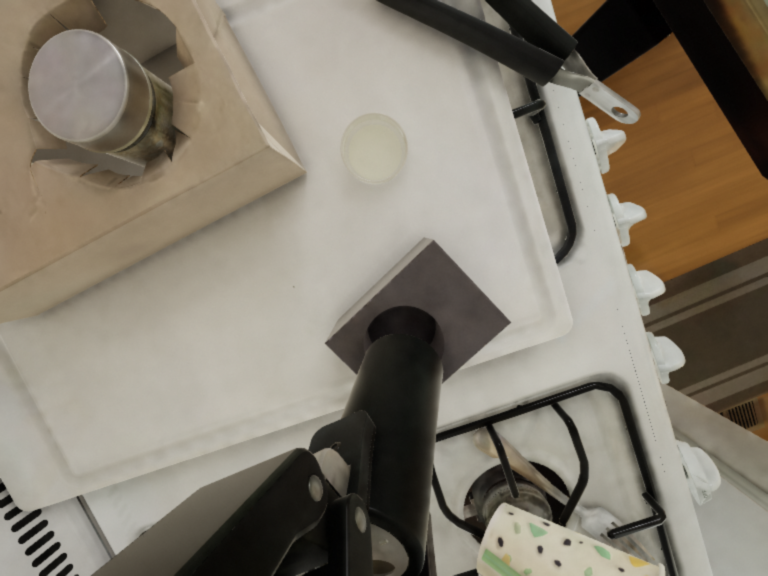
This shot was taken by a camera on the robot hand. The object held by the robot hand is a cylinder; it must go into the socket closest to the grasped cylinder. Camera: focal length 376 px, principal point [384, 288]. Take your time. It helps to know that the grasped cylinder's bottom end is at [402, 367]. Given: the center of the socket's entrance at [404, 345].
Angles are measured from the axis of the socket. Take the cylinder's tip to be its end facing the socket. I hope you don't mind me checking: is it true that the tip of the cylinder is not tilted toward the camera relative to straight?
No
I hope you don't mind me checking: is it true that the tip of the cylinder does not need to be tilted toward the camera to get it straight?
Yes
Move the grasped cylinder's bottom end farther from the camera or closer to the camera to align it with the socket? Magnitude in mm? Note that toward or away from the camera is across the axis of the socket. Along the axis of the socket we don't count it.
closer, 7.0 mm
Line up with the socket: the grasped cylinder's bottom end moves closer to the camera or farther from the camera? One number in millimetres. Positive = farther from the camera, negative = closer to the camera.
-7.0
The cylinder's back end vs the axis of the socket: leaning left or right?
left
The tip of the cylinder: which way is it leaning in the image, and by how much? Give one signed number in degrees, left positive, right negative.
-12°
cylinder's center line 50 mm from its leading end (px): [384, 442]
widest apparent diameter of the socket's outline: 81 px
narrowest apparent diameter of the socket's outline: 77 px
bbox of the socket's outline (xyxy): [363, 305, 444, 383]
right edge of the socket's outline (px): [444, 340]
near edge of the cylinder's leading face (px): [396, 333]
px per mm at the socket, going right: 1.8
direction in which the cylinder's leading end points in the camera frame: [0.19, -0.40, 0.90]
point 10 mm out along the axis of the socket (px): [404, 351]
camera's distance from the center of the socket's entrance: 20.9 cm
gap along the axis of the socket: 15.0 mm
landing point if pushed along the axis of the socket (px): [401, 357]
